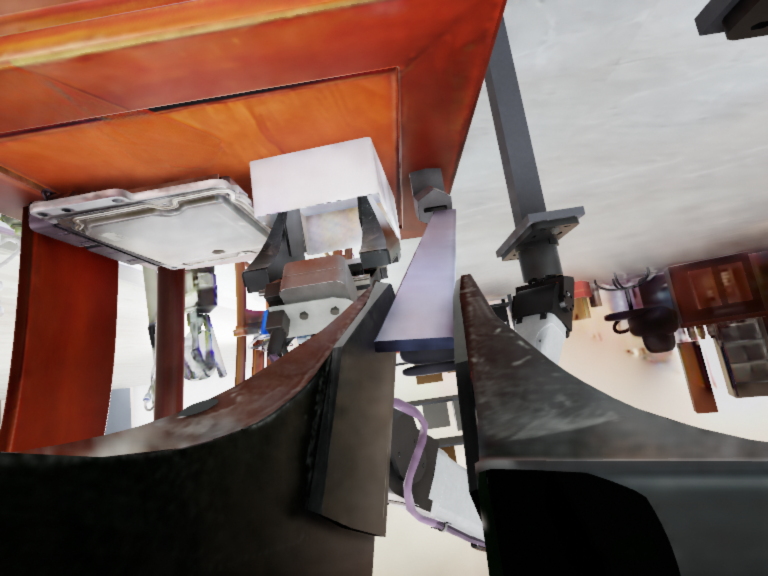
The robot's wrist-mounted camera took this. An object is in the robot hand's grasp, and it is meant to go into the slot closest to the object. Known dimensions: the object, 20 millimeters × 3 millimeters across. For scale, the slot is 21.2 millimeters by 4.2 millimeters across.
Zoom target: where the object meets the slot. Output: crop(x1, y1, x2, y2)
crop(400, 160, 500, 260)
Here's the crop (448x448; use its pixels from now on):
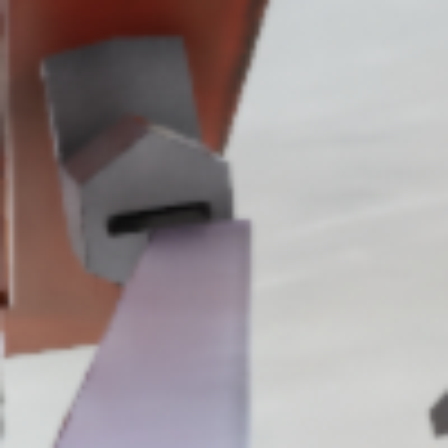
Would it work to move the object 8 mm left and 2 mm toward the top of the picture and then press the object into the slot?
No. Swing the object's rear end 12° right and 3° toward the bottom of the picture, pivoting on its leading end. Then make that move, and guide it straight in.
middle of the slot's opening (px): (158, 218)
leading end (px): (201, 231)
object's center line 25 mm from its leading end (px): (197, 246)
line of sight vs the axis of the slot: 13°
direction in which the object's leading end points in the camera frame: [0.16, -0.28, 0.95]
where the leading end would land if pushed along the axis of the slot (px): (199, 229)
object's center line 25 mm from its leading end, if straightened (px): (225, 253)
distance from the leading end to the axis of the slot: 9 mm
